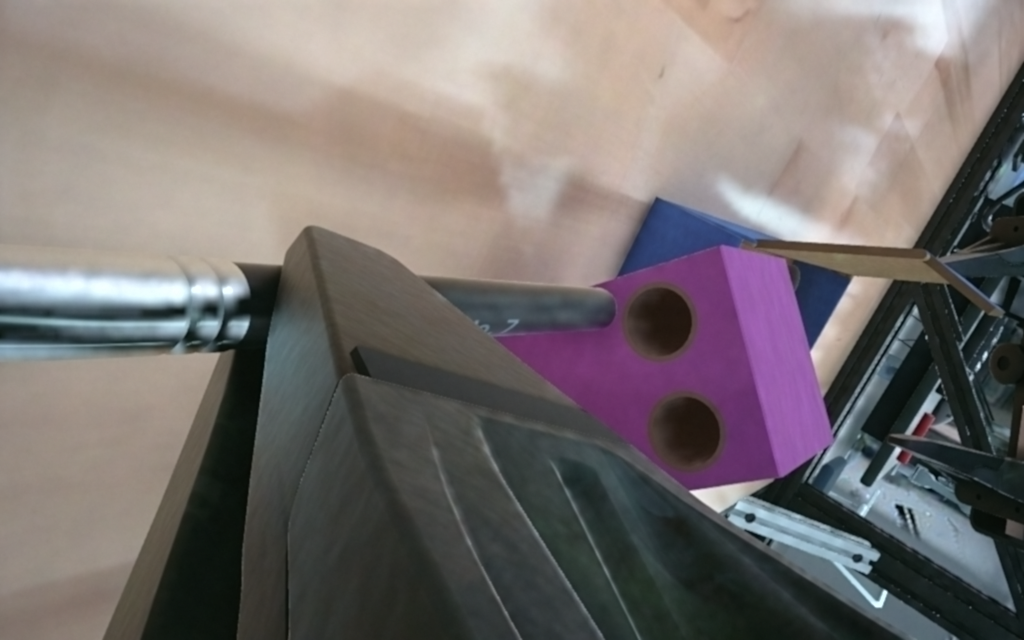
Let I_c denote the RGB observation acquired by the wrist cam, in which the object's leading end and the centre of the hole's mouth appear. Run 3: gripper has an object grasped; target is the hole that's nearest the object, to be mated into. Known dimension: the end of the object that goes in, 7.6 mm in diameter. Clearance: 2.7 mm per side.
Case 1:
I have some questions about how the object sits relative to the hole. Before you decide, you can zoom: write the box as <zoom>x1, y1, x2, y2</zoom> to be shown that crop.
<zoom>430, 180, 680, 430</zoom>
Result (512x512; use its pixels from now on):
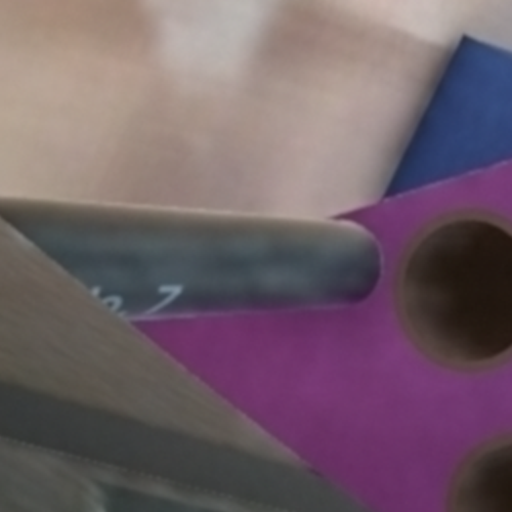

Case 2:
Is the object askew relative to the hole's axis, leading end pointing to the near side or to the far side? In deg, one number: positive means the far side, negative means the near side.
2

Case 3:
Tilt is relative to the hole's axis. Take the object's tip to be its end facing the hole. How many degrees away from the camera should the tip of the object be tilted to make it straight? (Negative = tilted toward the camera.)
-2°

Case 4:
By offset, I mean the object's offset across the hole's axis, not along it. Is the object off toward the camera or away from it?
away

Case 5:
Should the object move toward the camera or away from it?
toward

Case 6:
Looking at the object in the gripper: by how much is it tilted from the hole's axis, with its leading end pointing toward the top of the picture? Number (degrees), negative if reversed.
0
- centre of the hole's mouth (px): (468, 290)
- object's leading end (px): (352, 264)
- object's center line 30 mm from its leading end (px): (172, 262)
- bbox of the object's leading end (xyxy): [315, 224, 389, 304]
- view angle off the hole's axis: 22 degrees
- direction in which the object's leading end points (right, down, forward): [0.51, -0.01, 0.86]

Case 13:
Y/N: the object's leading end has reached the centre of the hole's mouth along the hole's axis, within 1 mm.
no
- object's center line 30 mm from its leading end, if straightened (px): (161, 263)
